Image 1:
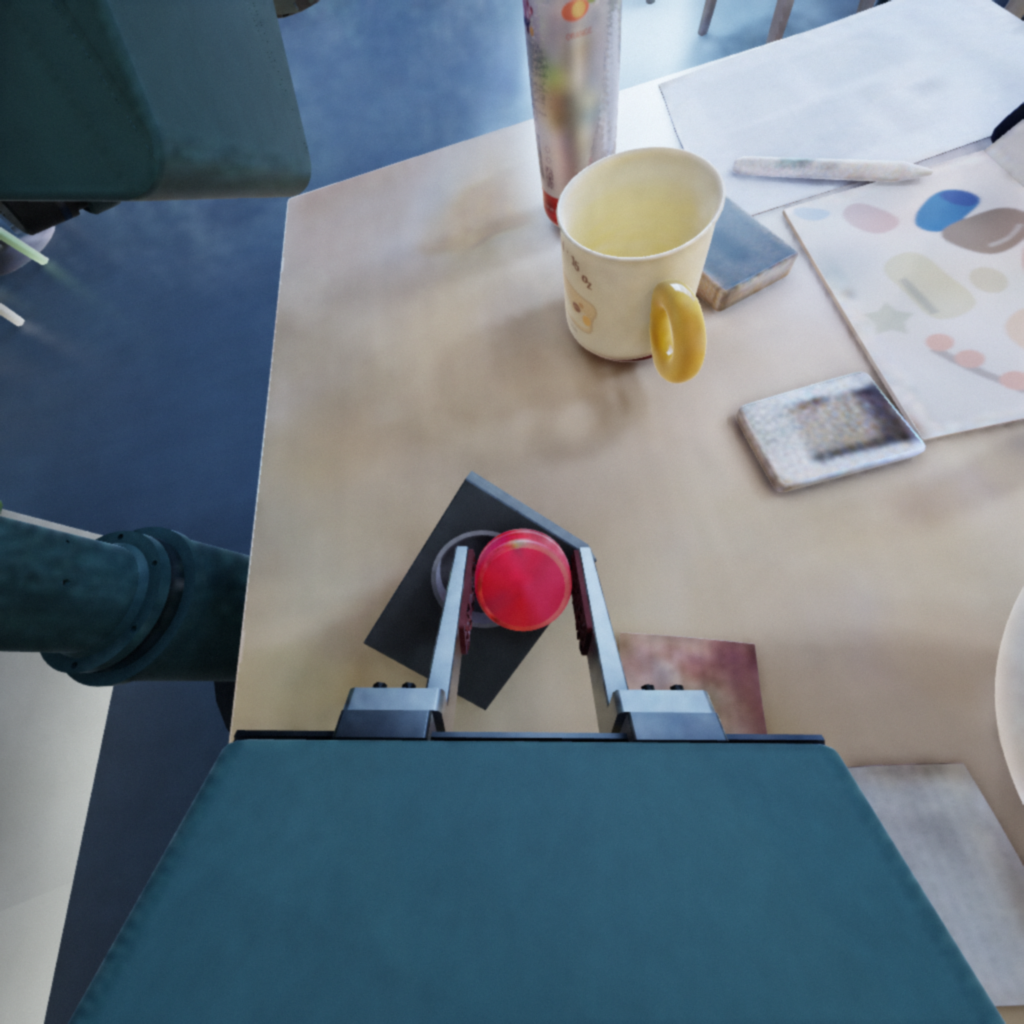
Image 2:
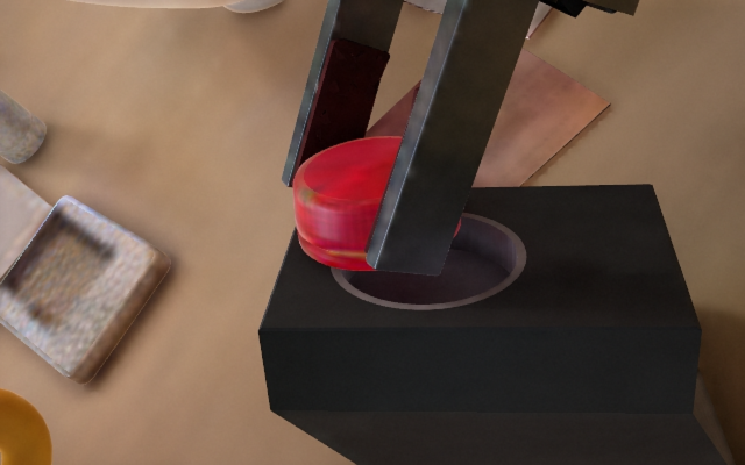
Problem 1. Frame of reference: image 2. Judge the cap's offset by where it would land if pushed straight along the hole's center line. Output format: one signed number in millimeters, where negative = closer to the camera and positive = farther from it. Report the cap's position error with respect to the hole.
14
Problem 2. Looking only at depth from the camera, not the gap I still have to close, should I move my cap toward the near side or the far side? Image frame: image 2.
Toward the near side.
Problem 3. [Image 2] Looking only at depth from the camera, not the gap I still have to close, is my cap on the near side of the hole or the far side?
It's on the far side.
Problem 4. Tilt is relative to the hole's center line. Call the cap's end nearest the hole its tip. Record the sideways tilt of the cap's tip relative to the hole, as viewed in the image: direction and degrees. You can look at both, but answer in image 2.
Right, 3°
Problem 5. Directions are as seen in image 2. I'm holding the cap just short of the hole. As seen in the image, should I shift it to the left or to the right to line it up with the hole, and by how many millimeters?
To the right, 11 mm
